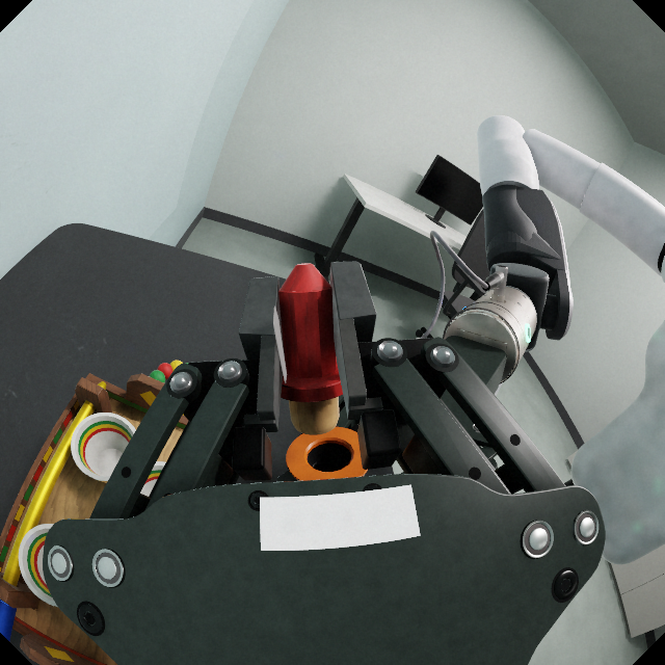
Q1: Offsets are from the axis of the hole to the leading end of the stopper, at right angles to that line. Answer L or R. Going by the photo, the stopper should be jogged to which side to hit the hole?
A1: R
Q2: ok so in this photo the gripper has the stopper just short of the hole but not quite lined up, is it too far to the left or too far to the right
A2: too far to the left
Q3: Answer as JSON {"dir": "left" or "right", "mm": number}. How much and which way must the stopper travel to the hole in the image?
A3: {"dir": "right", "mm": 3.1}
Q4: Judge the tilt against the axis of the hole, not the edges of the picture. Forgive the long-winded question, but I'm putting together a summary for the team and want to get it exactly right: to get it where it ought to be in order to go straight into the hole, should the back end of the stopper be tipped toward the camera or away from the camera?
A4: Toward
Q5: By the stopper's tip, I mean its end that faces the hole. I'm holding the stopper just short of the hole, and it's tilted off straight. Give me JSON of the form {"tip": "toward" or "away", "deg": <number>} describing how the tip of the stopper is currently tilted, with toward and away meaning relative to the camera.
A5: {"tip": "toward", "deg": 6}
